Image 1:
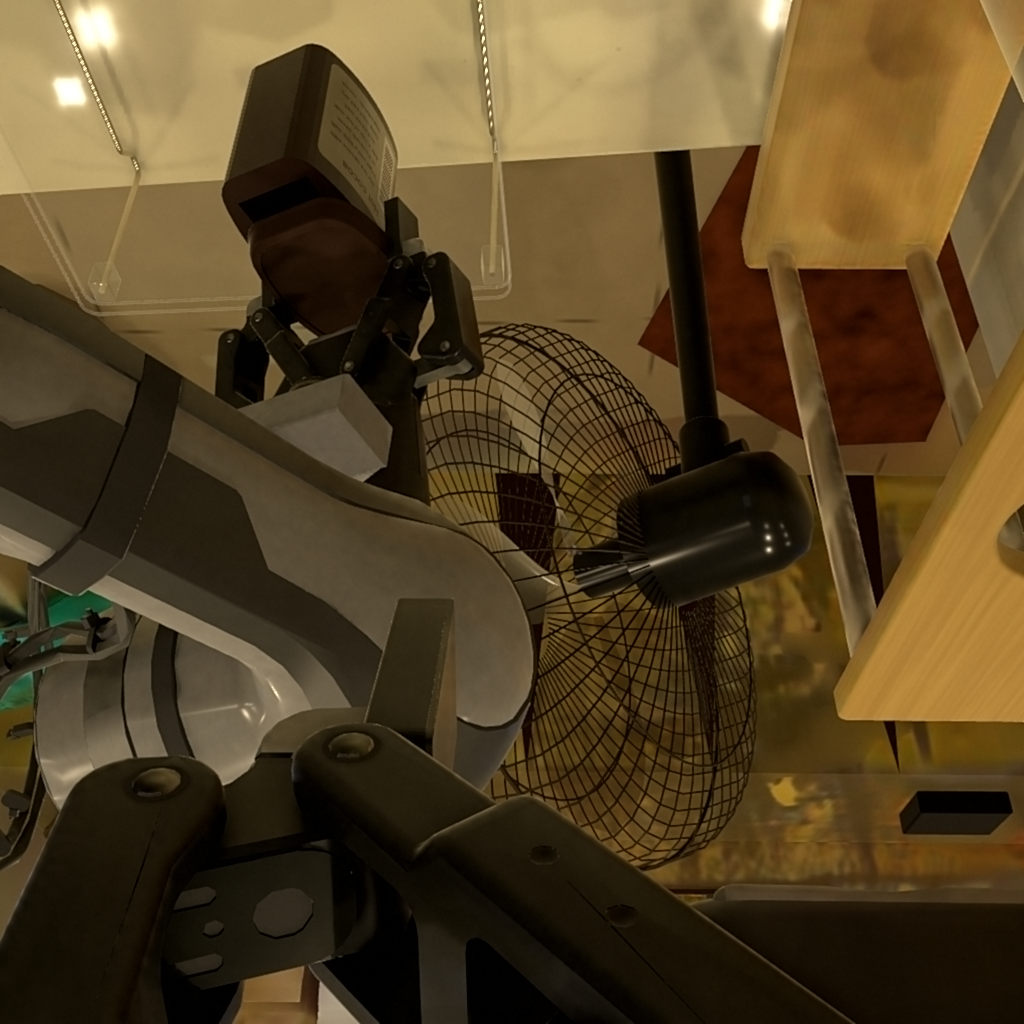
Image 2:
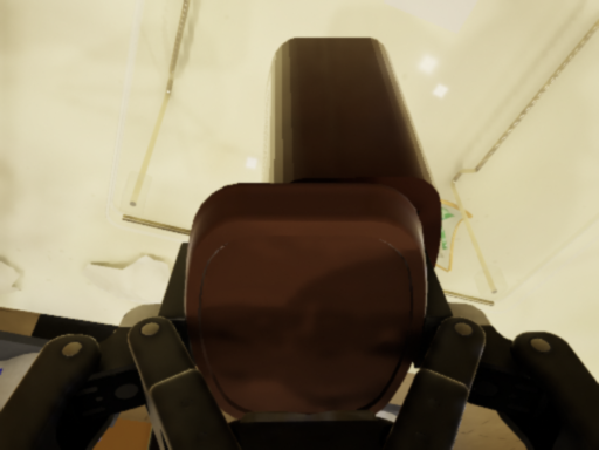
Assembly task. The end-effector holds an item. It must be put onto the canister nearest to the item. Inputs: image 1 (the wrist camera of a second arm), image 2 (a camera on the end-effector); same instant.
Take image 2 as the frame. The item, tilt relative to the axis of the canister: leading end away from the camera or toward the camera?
Away

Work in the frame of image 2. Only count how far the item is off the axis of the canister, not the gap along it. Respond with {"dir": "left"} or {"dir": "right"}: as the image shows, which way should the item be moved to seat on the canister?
{"dir": "right"}

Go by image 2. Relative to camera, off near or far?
Near
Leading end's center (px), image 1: x=340, y=271
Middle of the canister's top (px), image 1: x=306, y=234
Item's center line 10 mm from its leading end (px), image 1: x=340, y=285
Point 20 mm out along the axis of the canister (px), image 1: x=301, y=260
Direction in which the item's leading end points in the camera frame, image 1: [-0.05, -0.86, 0.50]
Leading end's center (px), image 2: x=304, y=311
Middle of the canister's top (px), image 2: x=346, y=273
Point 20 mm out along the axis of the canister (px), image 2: x=352, y=320
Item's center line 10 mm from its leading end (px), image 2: x=304, y=337
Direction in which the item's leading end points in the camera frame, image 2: [-0.01, -0.64, 0.77]
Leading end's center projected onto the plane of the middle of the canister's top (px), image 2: x=301, y=253
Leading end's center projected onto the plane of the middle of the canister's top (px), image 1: x=345, y=239
